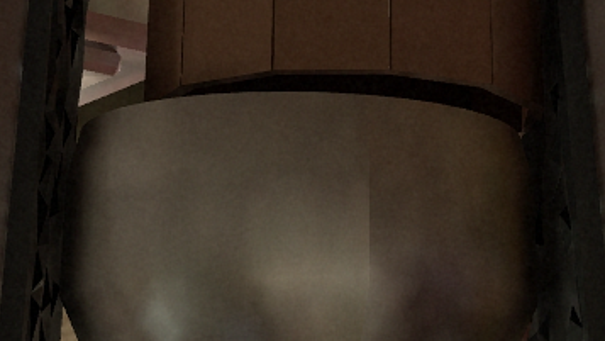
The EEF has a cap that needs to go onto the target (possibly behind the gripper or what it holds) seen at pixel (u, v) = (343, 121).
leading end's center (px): [299, 142]
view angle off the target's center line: 76.7 degrees
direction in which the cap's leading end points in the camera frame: [0.02, -0.95, 0.31]
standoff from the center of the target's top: 1.7 mm
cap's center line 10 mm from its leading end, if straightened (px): [297, 250]
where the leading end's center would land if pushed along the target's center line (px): [299, 124]
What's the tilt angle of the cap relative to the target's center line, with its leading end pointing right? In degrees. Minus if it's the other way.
-0.2
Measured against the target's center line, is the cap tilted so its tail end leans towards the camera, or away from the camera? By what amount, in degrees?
1.1 degrees away
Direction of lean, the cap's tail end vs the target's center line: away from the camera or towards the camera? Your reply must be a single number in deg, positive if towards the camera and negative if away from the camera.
-1.1
